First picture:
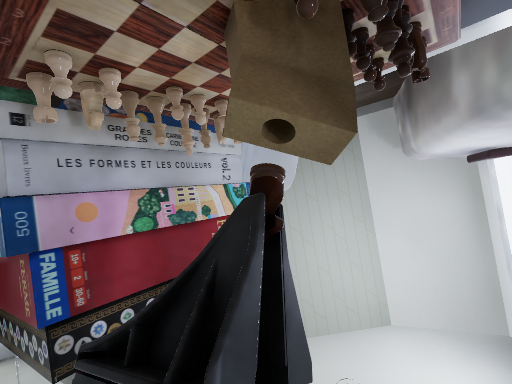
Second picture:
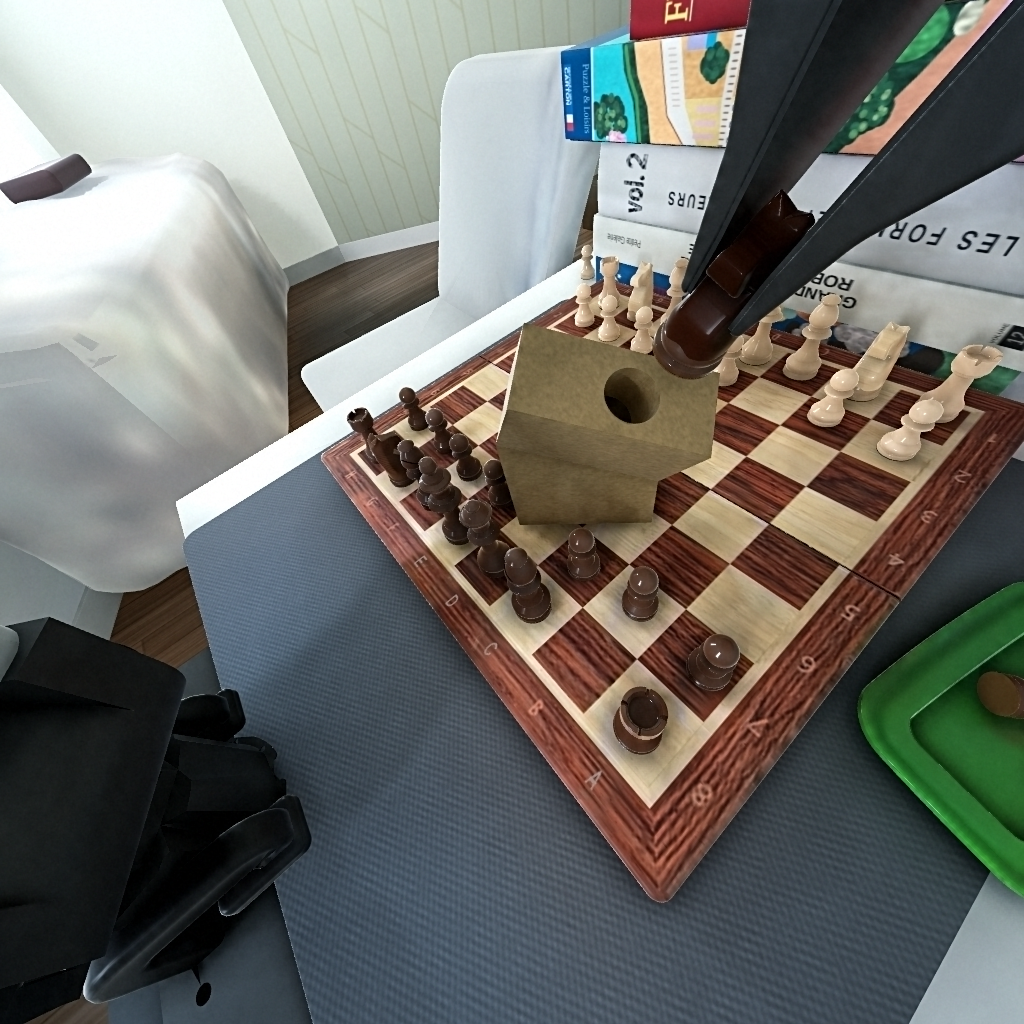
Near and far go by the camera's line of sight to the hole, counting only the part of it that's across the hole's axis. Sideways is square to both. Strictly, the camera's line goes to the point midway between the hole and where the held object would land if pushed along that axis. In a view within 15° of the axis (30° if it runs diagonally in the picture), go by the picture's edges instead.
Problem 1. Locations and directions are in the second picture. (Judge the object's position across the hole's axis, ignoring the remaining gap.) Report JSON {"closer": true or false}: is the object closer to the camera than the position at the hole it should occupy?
{"closer": false}
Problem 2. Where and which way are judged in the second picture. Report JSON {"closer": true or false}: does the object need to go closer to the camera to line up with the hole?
{"closer": true}
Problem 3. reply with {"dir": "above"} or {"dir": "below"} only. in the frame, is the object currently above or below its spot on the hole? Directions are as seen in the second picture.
{"dir": "below"}
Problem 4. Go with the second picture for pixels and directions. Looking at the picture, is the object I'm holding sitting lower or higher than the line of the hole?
lower
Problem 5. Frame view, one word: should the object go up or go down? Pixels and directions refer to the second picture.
up
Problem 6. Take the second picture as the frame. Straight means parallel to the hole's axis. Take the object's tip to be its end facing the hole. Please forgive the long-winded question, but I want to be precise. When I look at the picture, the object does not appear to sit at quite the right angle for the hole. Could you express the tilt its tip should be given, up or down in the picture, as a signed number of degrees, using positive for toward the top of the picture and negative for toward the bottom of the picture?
+9°
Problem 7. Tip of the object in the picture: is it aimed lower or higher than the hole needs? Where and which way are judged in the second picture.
lower
